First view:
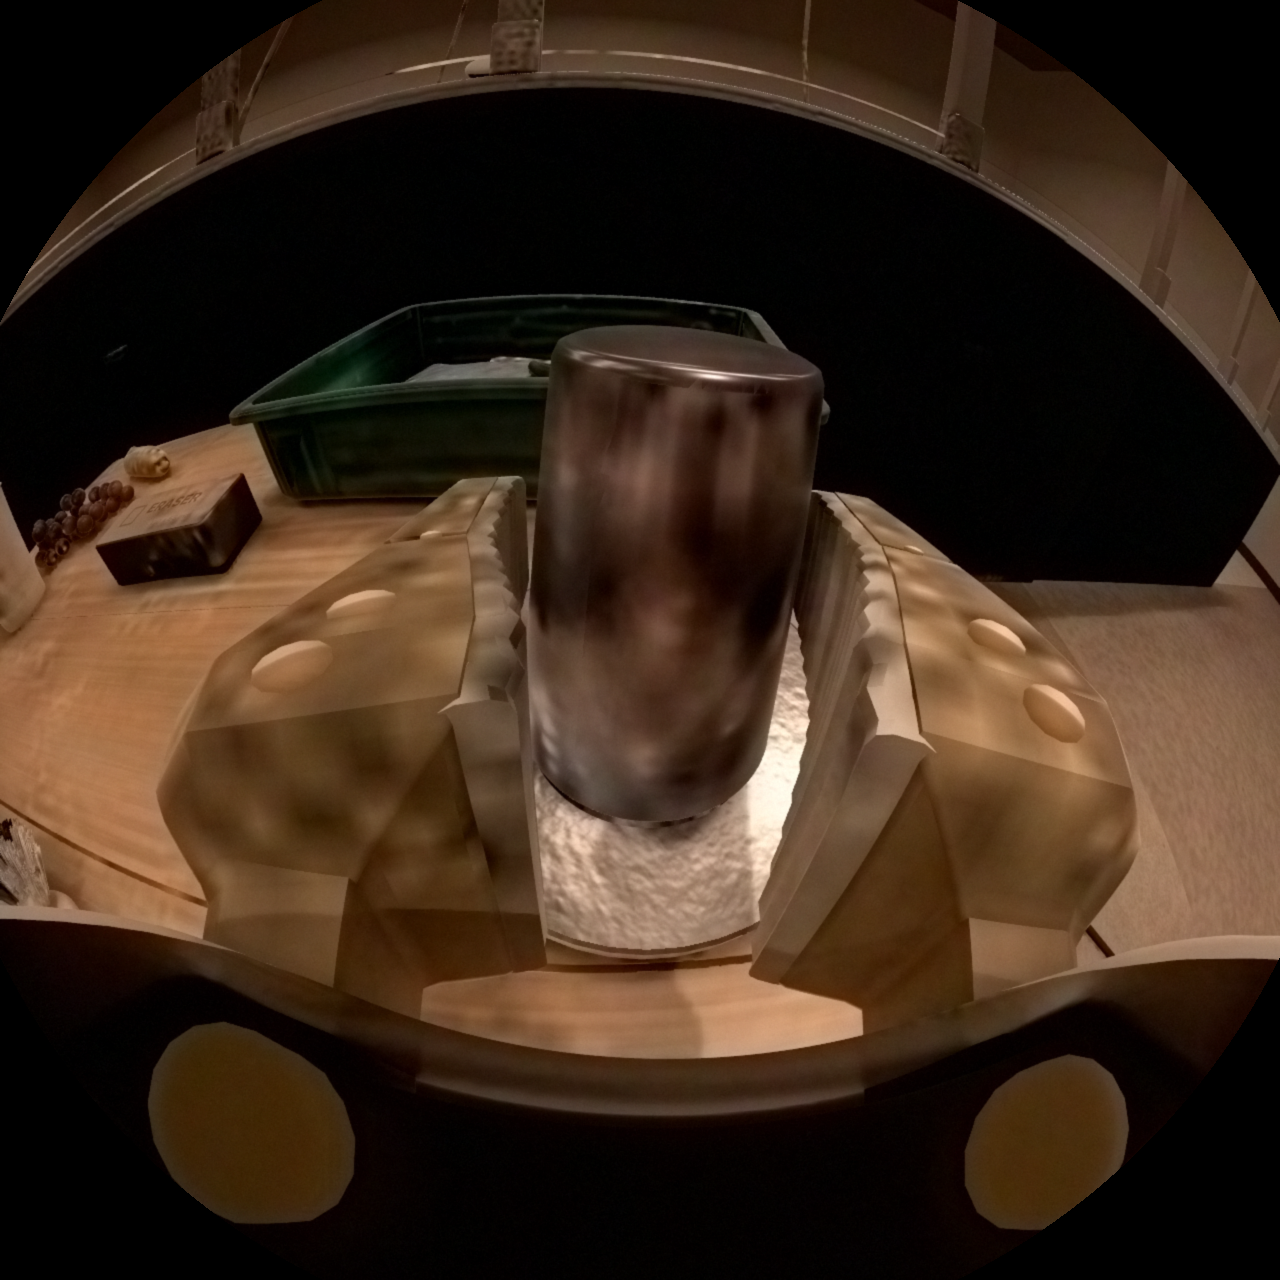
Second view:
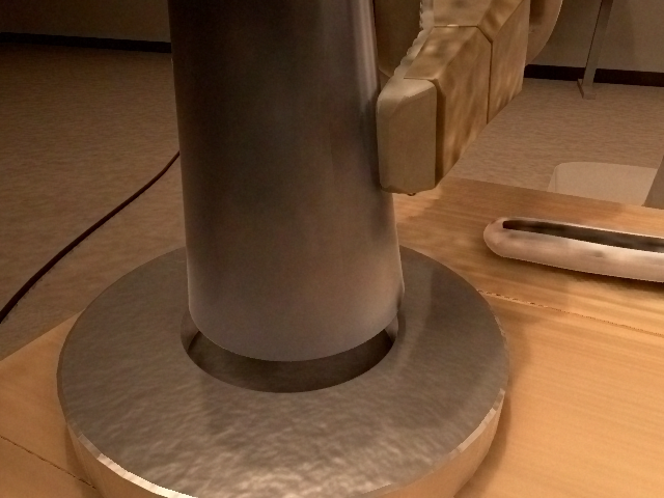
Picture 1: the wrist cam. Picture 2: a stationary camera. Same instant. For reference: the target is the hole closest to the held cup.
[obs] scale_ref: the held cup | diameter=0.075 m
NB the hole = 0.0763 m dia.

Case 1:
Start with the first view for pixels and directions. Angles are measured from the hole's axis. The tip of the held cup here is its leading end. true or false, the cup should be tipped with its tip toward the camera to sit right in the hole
false

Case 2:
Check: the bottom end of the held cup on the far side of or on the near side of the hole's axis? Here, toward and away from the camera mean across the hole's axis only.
Near side

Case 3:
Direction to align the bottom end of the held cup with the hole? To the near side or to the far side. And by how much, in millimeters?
Far side, 4.3 mm

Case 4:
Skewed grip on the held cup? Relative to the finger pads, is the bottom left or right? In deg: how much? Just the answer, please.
Left, 2.0°
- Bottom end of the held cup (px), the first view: (646, 710)
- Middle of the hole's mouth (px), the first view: (645, 716)
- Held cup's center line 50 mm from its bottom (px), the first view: (663, 576)
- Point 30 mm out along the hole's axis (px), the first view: (652, 659)
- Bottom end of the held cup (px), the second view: (297, 286)
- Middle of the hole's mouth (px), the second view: (290, 316)
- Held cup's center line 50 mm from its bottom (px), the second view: (285, 151)
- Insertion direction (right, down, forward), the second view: [-0.02, 0.89, 0.46]
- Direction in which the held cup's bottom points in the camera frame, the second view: [0.03, 0.85, 0.53]
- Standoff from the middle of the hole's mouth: 10.3 mm
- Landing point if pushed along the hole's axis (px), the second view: (297, 310)
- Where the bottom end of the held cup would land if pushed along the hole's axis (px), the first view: (644, 727)

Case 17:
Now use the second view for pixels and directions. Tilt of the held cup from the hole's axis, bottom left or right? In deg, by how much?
Right, 3.3°

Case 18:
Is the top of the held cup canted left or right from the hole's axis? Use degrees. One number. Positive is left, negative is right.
3.3
